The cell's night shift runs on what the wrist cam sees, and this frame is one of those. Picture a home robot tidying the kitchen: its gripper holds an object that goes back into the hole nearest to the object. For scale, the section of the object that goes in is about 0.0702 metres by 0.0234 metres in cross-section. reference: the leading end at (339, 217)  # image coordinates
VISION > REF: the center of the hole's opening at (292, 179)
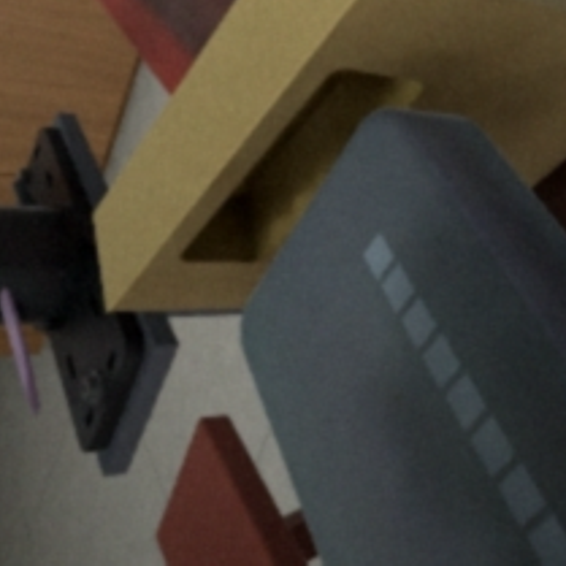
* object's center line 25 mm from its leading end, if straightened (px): (380, 330)
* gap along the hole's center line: 10.8 mm
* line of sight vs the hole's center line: 61°
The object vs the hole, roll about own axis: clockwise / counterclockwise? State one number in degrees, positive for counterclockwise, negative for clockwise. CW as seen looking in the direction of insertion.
1
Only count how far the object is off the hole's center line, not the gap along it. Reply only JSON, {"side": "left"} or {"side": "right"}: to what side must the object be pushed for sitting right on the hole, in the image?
{"side": "left"}
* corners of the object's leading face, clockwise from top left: (367, 102), (452, 113), (316, 308), (235, 312)
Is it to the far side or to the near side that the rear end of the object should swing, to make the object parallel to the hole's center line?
far side
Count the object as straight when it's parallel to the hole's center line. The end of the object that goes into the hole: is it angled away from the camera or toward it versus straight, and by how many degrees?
Away from the camera, 7°
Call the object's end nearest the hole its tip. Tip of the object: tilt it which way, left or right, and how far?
8° to the right
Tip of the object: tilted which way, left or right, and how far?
8° to the left
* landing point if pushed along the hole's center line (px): (323, 174)
